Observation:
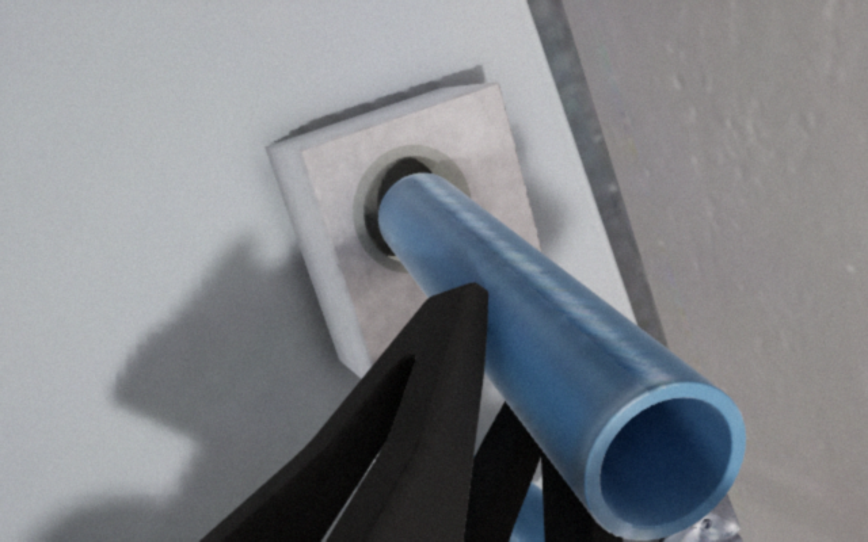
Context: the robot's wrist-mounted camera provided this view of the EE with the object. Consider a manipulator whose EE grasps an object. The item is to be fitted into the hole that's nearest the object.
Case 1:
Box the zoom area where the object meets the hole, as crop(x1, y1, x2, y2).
crop(270, 0, 700, 430)
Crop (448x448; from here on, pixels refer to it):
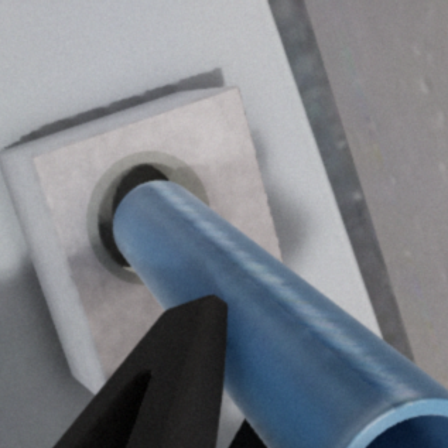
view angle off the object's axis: 21 degrees
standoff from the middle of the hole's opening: 5.4 mm
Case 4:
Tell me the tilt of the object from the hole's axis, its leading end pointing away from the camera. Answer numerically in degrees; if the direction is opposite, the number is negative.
+6
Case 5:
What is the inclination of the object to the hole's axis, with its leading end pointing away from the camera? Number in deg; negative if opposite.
+6
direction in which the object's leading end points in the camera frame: [-0.27, -0.32, 0.91]
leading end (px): (157, 224)
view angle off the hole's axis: 24 degrees
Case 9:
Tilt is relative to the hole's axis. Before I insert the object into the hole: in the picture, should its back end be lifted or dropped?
Lifted
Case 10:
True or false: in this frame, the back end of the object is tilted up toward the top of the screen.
False
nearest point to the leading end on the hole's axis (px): (159, 221)
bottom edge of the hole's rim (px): (137, 273)
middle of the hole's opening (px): (150, 219)
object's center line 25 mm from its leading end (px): (187, 255)
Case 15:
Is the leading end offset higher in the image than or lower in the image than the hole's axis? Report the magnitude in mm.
1.0 mm lower
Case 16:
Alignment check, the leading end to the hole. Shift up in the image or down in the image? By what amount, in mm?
1.0 mm up
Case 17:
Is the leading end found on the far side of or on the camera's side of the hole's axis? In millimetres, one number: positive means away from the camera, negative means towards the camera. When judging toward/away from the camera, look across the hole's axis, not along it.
-0.3
